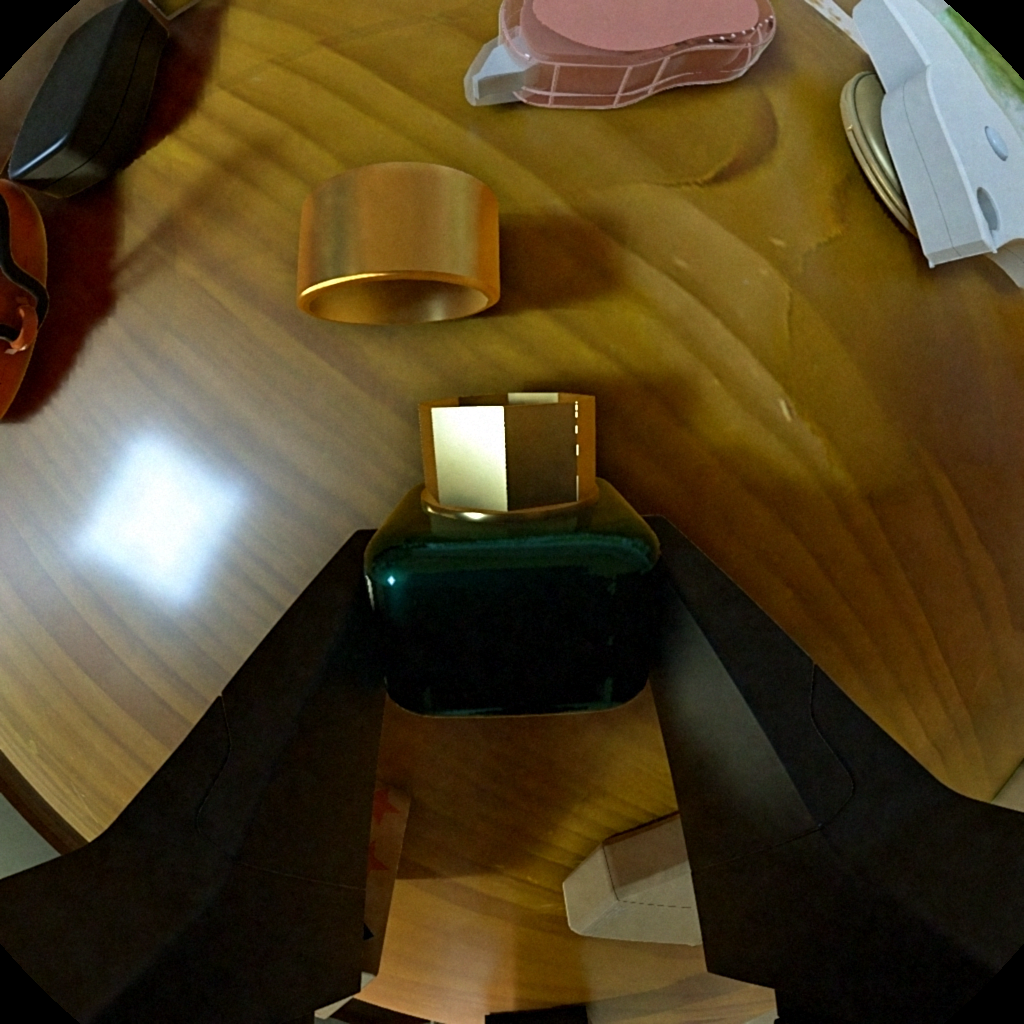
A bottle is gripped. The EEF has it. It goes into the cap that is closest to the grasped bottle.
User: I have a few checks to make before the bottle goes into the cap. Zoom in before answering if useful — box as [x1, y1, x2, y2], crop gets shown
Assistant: [240, 130, 870, 760]
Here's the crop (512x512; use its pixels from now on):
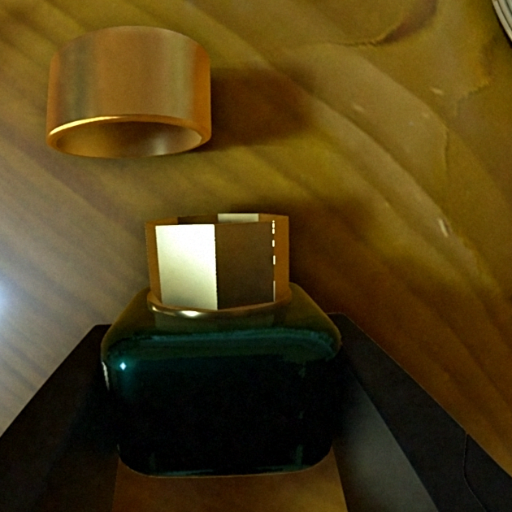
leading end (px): x=216, y=216
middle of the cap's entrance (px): x=128, y=142
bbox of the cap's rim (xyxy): [56, 121, 200, 157]
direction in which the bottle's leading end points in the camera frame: [-0.03, -0.96, -0.29]
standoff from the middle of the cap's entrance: 14.7 mm
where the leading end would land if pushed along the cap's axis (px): x=214, y=135

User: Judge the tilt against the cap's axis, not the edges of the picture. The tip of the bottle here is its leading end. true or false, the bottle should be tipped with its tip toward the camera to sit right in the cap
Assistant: false

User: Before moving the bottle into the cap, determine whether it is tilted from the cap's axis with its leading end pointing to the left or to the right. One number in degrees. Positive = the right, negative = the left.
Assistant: -1

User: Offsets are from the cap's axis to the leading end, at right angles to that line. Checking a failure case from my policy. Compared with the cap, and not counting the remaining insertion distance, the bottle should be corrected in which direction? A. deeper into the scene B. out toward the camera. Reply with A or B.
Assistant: A

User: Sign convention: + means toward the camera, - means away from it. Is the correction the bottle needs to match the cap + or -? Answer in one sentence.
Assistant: The correction is -.
